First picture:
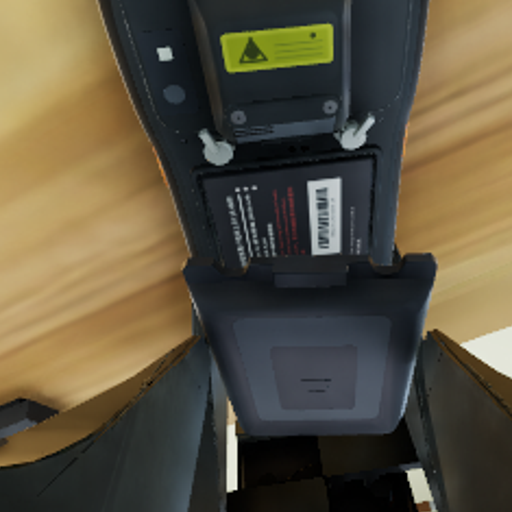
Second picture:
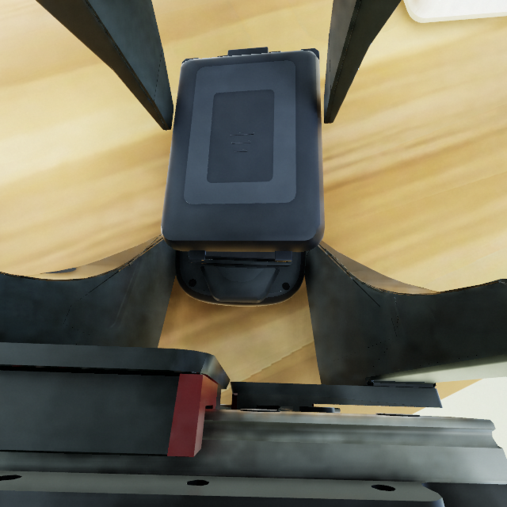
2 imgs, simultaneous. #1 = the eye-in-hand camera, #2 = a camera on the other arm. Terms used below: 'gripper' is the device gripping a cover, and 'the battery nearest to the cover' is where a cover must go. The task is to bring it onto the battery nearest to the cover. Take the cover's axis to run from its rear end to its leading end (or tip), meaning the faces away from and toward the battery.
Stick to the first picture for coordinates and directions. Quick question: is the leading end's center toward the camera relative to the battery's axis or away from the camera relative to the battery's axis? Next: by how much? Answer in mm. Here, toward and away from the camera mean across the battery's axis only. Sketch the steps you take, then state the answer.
The first picture: leading end at (316, 355), battery at (297, 255)
The second picture: leading end at (244, 149), battery at (243, 193)
Let g be the gap along the axis, d the offset away from the first picture's camera, and s the offset to the right in the first picture
s ≈ 0.4 mm
In the first picture it looks 30.1 mm out along the axis: 0.76 g + 0.65 d = 30.1
In the second picture it looks 16.9 mm out along the axis: 0.43 g - 0.9 d + 0.01 s = 16.9
Solving: g = 39.5 mm, d = 0.1 mm
Answer: 0.1 mm away

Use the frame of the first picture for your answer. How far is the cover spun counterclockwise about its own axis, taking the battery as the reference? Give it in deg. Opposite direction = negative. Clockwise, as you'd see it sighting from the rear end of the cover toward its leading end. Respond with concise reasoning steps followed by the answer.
Across its leading end, its midline runs from (215, 357) to (416, 353)
Matched to the battery, that would run from (215, 356) to (416, 353)
So it's rolled about 0°
Answer: 0

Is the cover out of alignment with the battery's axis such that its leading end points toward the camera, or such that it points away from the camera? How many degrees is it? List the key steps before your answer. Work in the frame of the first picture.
Leading end at (316, 355)
10 mm back along its center line: (316, 384)
If it were straight, that would be at (321, 384)
The difference has a component of 0.4 px toward the camera
At about 1.57 px/mm, that's 0.4 / 1.57 = 0.3 mm
Its rear end leans asin(0.3 / 10) = 2° that way, so its leading end points away from the camera
Answer: 2 degrees away

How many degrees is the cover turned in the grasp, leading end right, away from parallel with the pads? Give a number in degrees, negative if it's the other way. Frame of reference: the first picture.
0
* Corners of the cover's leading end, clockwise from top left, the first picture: (179, 256), (439, 251), (401, 416), (238, 419)
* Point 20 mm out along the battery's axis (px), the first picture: (305, 302)
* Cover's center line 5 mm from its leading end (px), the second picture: (243, 141)
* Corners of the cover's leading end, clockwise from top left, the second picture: (183, 64), (319, 53), (326, 261), (159, 260)
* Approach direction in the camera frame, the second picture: [-0.04, 0.22, 0.98]
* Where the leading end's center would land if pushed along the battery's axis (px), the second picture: (244, 193)
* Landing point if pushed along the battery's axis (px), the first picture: (298, 255)
